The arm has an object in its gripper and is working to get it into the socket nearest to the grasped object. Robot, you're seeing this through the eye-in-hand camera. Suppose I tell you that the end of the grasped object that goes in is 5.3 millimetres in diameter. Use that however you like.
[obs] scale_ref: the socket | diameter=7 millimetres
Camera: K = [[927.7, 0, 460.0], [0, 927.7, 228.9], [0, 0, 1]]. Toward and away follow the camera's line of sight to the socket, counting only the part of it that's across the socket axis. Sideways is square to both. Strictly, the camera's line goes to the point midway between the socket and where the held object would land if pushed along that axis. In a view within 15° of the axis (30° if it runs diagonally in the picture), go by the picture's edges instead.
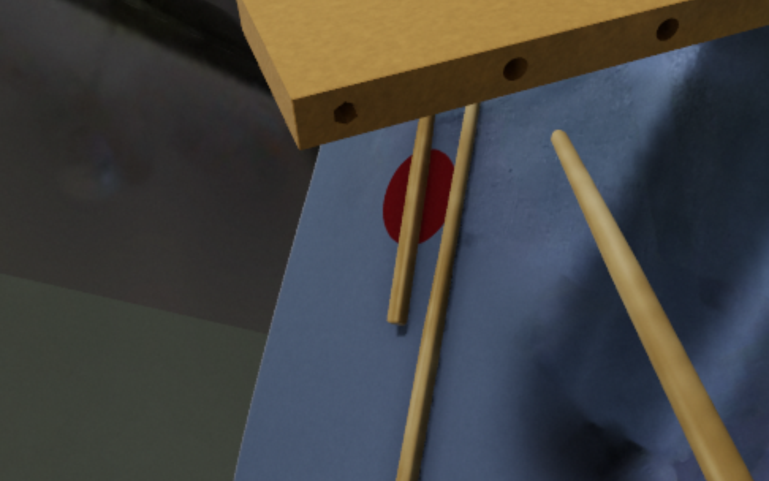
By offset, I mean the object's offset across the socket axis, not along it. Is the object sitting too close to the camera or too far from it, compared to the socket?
Too close
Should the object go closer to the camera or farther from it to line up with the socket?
Farther
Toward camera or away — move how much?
5.0 mm away from the camera.
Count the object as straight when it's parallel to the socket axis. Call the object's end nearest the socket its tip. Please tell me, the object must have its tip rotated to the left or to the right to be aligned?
To the left.
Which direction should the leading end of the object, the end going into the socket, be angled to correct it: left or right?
left
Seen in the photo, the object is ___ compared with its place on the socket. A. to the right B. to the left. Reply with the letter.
B
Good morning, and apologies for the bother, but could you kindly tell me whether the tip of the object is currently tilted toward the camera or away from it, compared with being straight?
Away
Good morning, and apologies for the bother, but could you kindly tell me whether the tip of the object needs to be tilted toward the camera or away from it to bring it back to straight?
Toward
